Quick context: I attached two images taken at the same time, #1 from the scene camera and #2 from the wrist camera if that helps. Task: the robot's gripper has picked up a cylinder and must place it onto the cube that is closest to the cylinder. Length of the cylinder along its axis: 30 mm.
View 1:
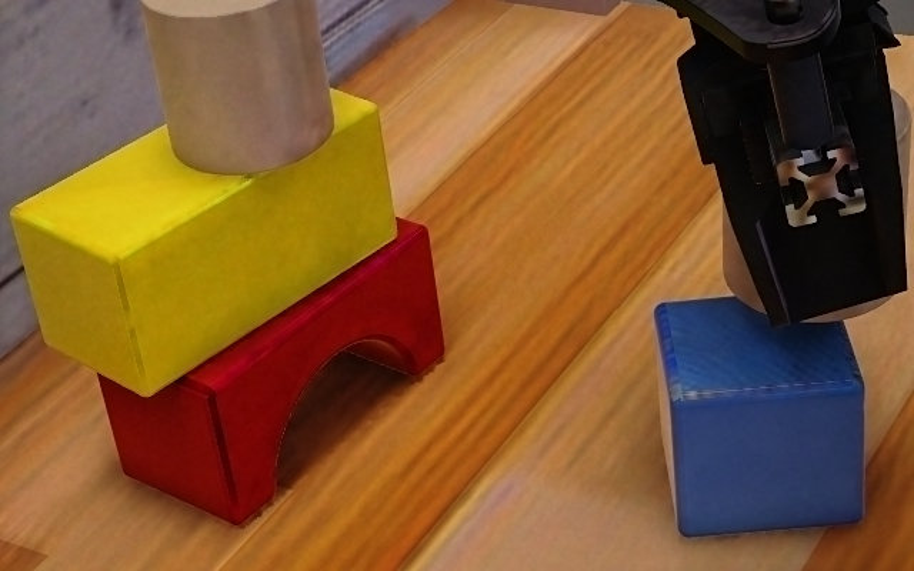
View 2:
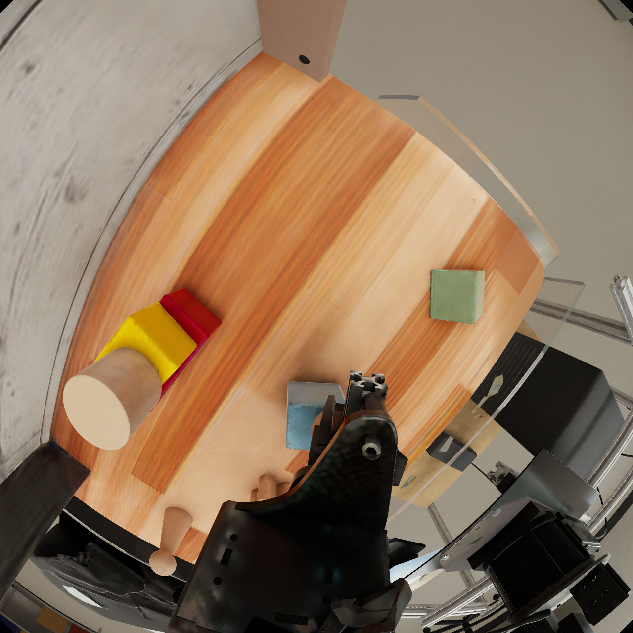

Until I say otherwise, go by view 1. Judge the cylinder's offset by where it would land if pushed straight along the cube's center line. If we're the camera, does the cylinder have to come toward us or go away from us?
toward us
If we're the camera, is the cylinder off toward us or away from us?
away from us
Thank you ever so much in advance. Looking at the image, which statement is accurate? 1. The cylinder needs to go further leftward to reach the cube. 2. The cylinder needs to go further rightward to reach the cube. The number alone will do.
1
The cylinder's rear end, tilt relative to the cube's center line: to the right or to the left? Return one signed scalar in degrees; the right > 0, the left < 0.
2
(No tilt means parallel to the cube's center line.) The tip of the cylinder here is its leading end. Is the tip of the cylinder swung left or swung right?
It's swung left.
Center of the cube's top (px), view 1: [754, 339]
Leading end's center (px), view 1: [812, 272]
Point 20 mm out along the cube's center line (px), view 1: [751, 235]
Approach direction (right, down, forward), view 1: [0.11, 0.83, 0.54]
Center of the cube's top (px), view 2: [316, 429]
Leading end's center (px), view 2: [340, 429]
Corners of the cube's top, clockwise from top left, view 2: [288, 404], [349, 406], [342, 451], [285, 450]
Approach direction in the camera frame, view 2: [-0.08, -0.22, 0.97]
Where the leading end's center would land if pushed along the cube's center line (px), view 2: [337, 420]
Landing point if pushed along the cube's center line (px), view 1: [813, 313]
